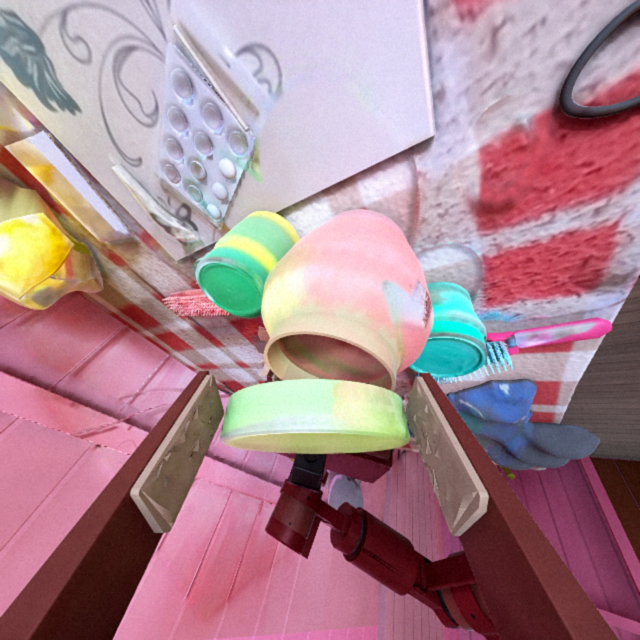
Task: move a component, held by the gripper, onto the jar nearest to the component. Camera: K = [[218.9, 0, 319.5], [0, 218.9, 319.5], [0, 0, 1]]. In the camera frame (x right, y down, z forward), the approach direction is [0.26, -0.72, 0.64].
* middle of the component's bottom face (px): [315, 409]
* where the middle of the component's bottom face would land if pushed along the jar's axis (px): [326, 370]
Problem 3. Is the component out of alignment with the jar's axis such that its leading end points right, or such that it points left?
left
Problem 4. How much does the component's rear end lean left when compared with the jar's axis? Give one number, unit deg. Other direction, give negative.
-15.6
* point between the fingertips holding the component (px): [314, 395]
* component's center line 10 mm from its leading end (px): [315, 431]
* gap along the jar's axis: 0.0227 m
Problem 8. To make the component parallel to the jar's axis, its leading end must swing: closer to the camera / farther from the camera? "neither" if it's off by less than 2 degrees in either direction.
farther
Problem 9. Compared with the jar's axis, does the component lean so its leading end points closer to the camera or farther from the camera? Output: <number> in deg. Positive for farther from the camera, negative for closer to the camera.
-4.8
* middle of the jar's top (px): [326, 374]
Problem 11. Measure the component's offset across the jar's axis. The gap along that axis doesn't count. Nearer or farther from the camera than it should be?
nearer
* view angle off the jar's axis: 62.9 degrees
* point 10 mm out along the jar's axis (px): [321, 390]
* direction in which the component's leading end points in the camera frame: [0.00, -0.81, 0.58]
